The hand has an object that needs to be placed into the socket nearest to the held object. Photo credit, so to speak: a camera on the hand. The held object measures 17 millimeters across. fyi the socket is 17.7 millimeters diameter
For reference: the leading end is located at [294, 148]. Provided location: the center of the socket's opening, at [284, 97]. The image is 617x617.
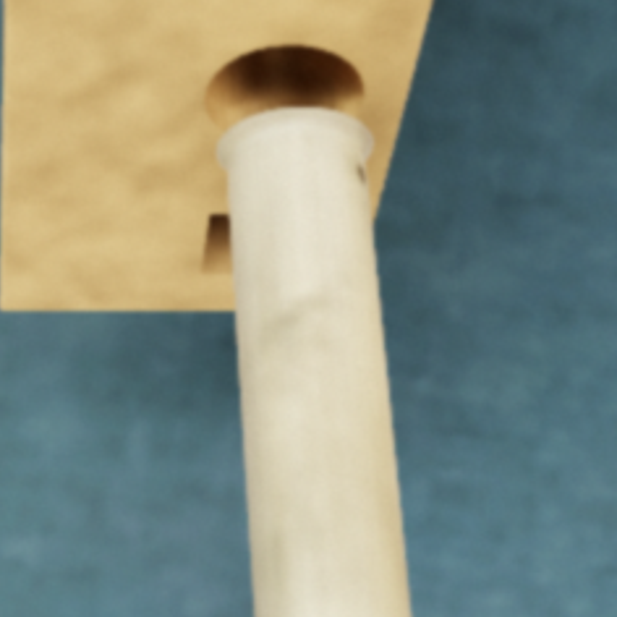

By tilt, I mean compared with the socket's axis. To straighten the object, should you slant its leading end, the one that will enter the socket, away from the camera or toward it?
away
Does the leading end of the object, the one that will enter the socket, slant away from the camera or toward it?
toward
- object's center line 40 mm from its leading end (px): [321, 495]
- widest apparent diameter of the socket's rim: 160 px
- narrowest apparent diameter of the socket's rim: 100 px
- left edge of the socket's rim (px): [204, 104]
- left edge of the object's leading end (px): [216, 154]
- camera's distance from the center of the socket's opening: 22.2 cm
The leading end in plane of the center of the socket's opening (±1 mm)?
no
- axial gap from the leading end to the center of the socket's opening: 7.1 mm
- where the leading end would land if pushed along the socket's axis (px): [289, 97]
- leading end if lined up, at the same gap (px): [289, 147]
